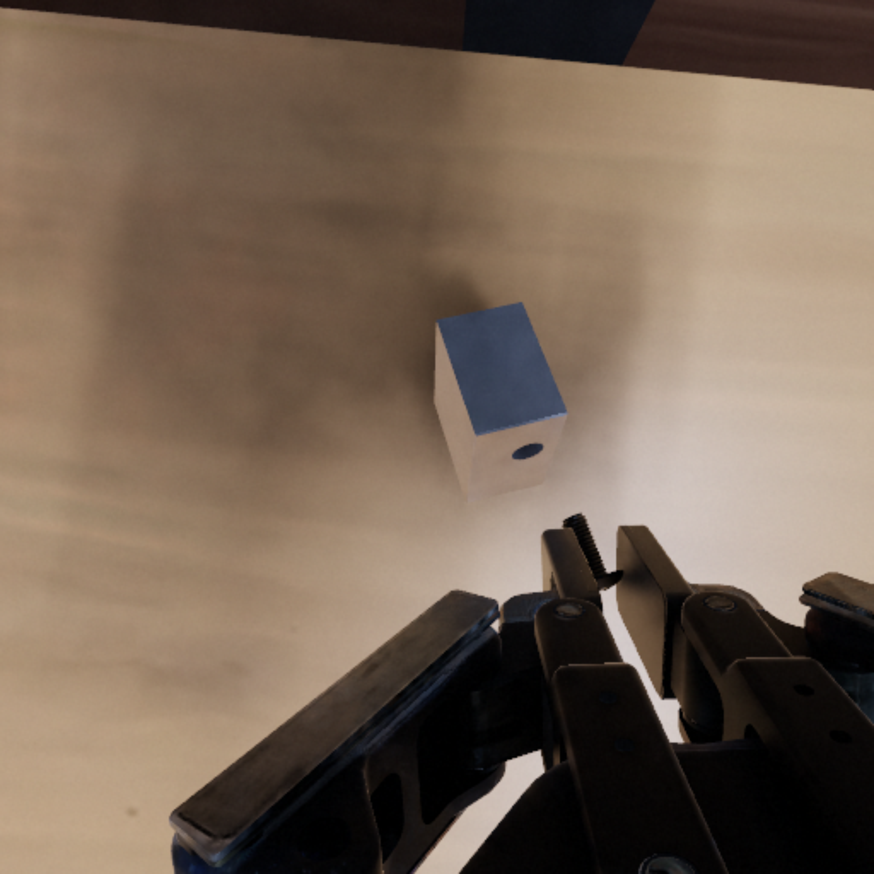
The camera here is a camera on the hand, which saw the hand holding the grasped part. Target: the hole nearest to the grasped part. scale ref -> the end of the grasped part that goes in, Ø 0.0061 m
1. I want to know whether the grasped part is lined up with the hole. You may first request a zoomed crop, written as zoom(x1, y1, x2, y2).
zoom(390, 410, 670, 690)
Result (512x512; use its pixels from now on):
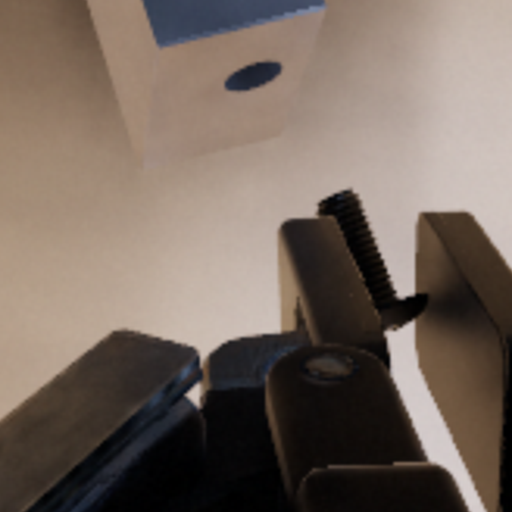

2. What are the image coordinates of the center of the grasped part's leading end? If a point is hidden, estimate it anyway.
[334, 195]

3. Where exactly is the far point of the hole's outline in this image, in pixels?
[258, 87]

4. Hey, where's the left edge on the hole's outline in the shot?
[224, 87]

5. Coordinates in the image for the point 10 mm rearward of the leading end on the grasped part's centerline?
[362, 268]

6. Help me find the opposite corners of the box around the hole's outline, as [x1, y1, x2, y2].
[224, 61, 282, 91]

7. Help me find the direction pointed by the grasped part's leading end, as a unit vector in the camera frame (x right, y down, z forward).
[-0.30, -0.90, 0.31]

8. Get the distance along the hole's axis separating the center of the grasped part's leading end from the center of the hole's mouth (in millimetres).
21

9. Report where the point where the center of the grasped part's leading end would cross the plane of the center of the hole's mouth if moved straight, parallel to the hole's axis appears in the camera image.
[281, 59]

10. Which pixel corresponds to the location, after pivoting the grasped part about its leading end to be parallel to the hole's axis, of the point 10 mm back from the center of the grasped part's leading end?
[361, 266]

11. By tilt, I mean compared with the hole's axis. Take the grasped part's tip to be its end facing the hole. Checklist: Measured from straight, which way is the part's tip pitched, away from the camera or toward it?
The tip is pitched 9° toward the camera.

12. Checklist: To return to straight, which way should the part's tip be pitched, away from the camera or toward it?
The tip should be pitched 9° away from the camera.
